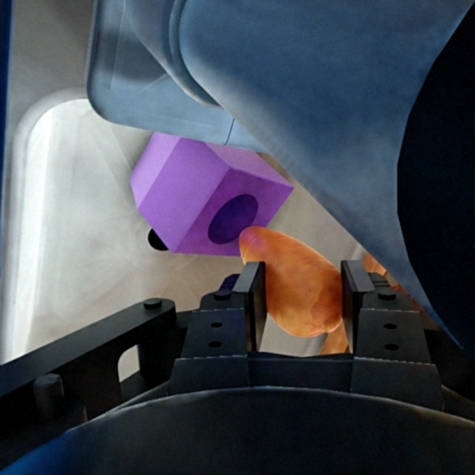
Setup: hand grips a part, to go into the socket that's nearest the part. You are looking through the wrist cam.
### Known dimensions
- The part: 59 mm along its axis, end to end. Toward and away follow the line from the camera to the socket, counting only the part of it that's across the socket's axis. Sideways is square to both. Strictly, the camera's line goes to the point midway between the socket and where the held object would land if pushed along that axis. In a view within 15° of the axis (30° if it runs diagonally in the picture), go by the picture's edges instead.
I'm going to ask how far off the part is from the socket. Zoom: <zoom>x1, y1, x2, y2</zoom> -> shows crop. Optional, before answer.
<zoom>150, 140, 370, 360</zoom>
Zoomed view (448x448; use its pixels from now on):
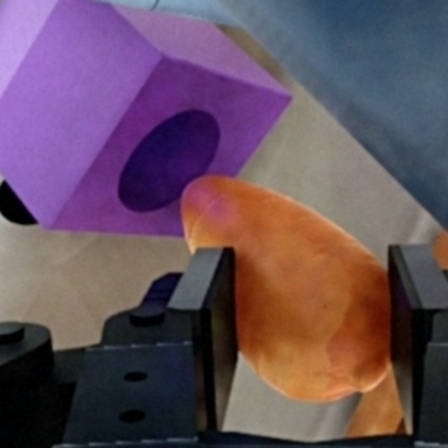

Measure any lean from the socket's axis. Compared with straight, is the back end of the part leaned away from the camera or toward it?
Toward the camera

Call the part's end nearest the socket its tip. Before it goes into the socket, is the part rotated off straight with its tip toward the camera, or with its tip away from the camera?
It's rotated with its tip away from the camera.

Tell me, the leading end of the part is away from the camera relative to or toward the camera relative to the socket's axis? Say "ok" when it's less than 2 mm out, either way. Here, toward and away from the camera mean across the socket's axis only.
Away

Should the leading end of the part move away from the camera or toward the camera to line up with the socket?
Toward

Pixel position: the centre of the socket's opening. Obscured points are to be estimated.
(171, 162)

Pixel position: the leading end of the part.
(195, 185)

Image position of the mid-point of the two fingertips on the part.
(312, 309)

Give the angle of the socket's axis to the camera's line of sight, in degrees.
58.6

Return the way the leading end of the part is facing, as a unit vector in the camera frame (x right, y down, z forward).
[-0.53, -0.59, 0.61]

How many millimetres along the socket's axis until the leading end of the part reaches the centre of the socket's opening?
2 mm

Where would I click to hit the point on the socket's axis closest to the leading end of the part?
(176, 167)

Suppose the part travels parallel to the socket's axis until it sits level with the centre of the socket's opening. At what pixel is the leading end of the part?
(191, 180)
